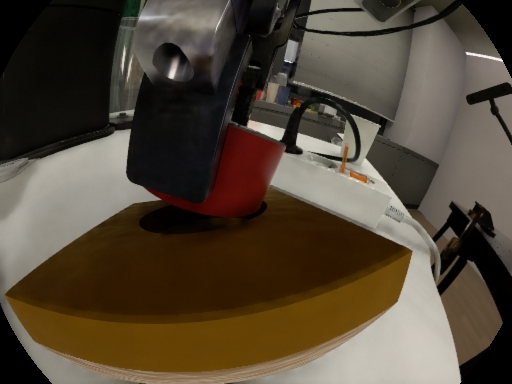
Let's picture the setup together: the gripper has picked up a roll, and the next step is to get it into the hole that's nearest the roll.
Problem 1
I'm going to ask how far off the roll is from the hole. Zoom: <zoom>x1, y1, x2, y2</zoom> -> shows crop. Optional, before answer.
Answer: <zoom>70, 50, 330, 310</zoom>
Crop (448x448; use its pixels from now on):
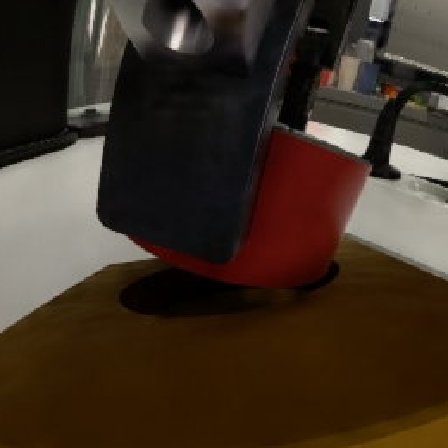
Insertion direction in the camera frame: [0.08, 0.98, 0.17]
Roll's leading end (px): (220, 224)

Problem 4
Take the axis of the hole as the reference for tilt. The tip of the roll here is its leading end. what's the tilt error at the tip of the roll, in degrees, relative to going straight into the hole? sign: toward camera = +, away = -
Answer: -18°

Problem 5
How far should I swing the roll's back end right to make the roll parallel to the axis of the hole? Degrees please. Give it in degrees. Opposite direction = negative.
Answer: -23

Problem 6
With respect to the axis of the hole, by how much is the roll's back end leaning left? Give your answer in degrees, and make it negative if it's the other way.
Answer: -23
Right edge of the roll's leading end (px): (321, 250)
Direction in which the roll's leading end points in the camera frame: [-0.39, 0.87, 0.30]
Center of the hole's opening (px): (228, 276)
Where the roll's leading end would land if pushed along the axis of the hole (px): (227, 279)
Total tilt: 29°
